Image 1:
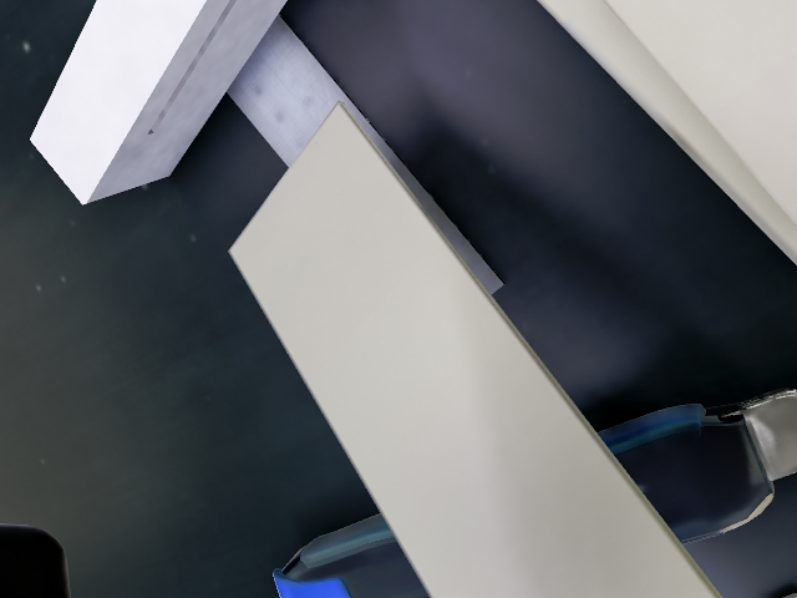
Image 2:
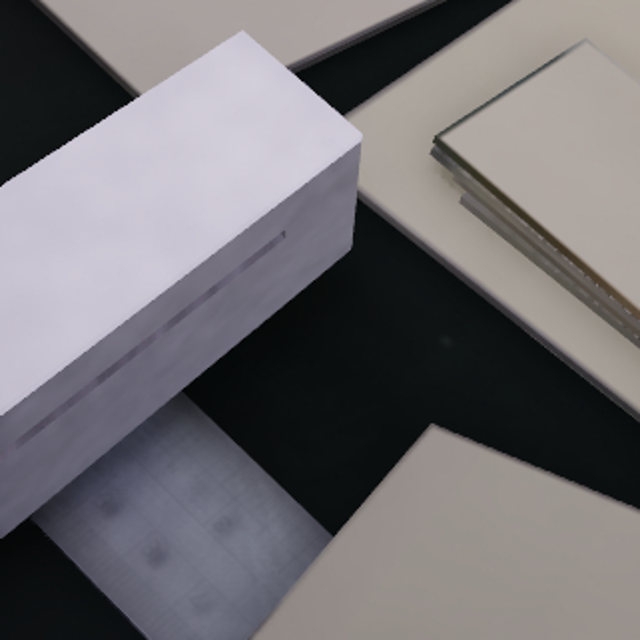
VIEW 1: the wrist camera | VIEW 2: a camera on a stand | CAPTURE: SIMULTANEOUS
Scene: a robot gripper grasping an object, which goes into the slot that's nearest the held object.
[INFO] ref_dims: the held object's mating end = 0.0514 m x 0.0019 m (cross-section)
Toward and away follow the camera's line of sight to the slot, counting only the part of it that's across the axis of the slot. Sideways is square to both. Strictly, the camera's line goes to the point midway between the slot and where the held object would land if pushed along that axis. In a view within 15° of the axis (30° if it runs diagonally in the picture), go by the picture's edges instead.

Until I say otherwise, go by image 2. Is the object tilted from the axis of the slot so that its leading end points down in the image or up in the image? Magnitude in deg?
15 degrees down

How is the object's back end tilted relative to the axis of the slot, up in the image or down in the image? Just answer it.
up

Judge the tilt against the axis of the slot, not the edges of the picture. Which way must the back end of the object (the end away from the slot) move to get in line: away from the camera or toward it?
Away from the camera

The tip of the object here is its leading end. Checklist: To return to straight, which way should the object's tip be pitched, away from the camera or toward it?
The tip should be pitched 20° toward the camera.

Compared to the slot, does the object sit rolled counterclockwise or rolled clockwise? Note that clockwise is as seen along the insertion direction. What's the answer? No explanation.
clockwise

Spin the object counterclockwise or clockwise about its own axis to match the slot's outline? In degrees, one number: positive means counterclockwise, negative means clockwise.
11

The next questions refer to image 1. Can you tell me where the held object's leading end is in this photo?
(282, 180)

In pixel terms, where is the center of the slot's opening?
(192, 66)

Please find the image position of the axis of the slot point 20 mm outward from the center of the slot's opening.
(242, 126)

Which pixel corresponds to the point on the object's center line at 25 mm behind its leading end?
(328, 249)

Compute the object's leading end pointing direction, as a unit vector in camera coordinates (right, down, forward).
[-0.51, -0.73, 0.46]

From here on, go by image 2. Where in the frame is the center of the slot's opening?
(131, 355)

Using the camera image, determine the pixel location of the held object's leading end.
(312, 567)

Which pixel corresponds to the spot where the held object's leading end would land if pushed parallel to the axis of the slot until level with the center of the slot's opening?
(114, 375)

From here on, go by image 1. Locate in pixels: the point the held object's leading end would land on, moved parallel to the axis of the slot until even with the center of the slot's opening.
(193, 72)
